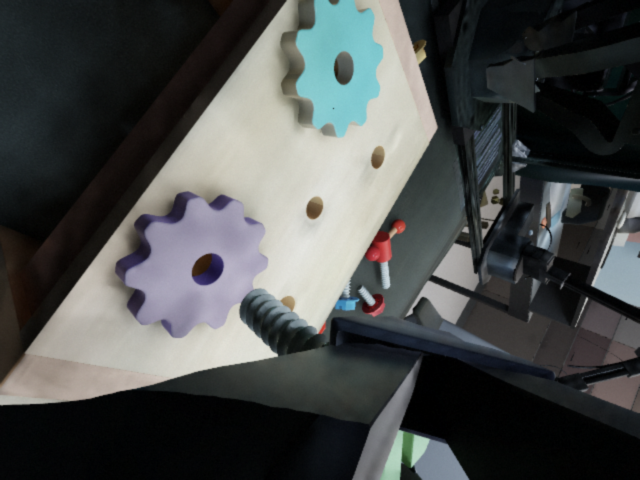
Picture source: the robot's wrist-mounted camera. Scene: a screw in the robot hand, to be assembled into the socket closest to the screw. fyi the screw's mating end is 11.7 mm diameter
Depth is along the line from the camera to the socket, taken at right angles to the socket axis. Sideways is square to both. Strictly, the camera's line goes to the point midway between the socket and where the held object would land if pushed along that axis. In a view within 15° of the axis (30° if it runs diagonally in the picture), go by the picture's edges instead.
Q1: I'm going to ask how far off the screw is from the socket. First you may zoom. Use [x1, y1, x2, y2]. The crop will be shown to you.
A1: [140, 210, 370, 440]
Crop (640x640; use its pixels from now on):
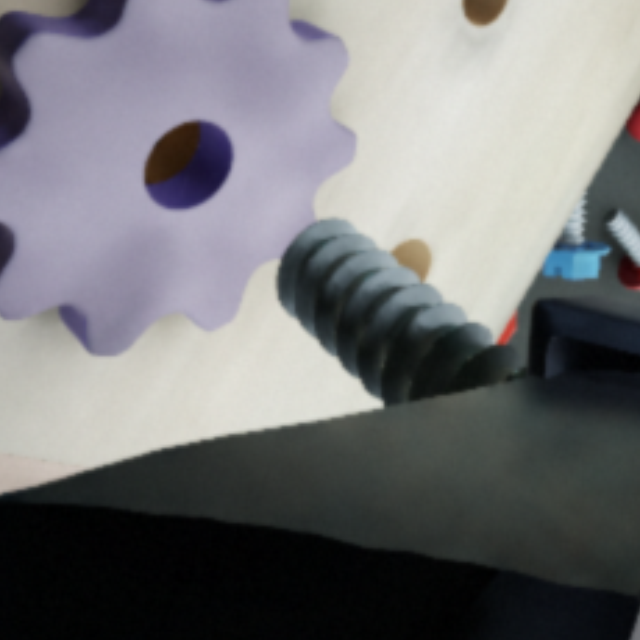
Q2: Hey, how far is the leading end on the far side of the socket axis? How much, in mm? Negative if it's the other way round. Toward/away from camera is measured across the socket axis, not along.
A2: 3
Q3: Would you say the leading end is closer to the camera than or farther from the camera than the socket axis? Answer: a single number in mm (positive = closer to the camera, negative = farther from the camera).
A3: -3
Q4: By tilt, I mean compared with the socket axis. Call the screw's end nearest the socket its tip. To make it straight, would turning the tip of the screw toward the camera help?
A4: Yes
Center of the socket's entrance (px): (190, 165)
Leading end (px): (316, 257)
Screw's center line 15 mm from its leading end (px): (391, 321)
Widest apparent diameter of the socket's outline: 98 px
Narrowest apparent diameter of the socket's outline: 77 px
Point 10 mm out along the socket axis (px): (231, 196)
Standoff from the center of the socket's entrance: 24 mm
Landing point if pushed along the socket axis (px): (207, 176)
